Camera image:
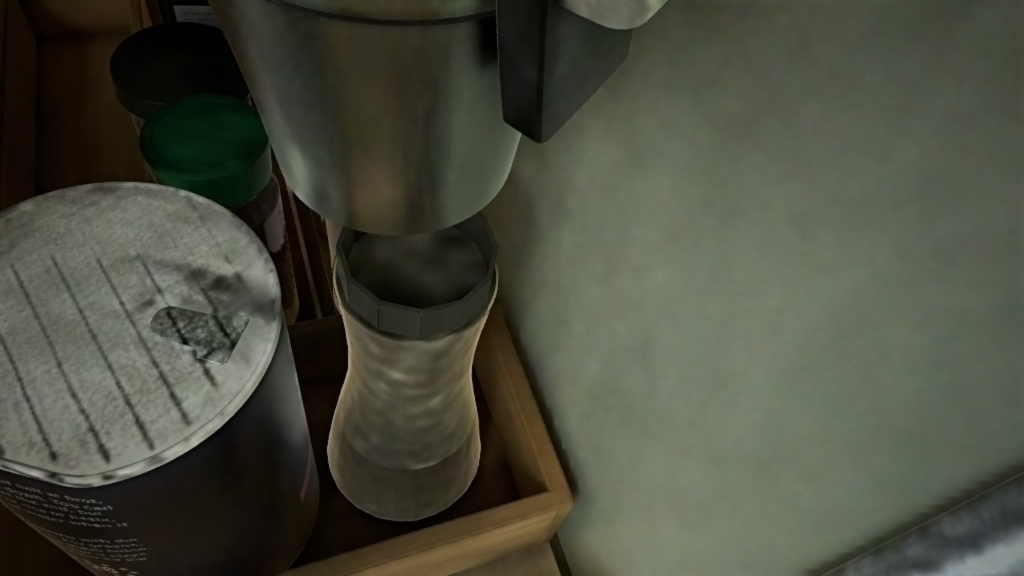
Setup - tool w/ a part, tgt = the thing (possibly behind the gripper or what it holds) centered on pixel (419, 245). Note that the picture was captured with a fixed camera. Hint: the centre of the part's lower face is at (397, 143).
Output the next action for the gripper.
Shift the part 6.1 mm right and 12.6 mm farther from the camera. Then push it straight on.
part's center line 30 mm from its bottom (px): (394, 18)
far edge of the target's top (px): (421, 185)
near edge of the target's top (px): (416, 313)
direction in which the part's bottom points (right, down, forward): [-0.11, 0.54, 0.83]
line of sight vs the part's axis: 44°
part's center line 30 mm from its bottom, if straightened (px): (400, 16)
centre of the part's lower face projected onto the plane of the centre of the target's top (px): (394, 282)
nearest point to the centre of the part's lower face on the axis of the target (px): (428, 104)
